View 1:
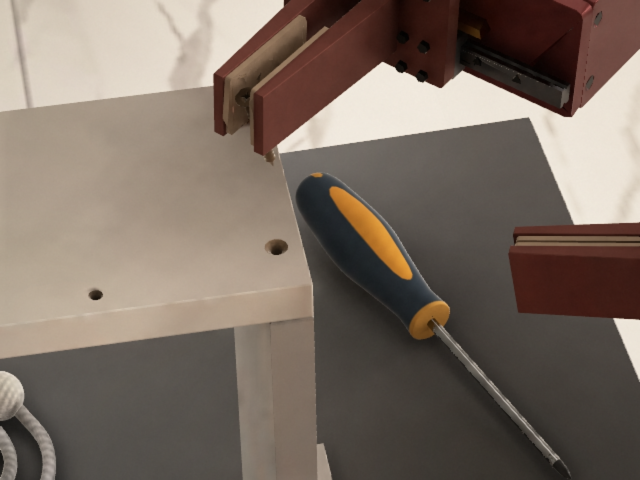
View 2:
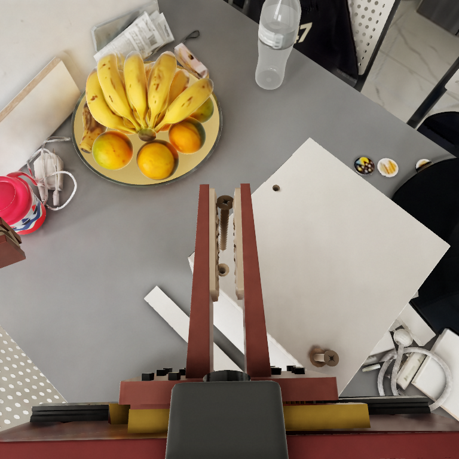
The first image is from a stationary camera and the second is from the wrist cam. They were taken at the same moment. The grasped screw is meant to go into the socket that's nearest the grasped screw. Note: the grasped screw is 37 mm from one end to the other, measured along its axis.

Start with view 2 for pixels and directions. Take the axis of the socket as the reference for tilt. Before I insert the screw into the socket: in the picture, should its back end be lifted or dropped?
Dropped
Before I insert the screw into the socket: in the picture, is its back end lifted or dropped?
Lifted
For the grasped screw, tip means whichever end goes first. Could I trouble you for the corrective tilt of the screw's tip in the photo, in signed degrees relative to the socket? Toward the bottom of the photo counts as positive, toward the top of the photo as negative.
-17°
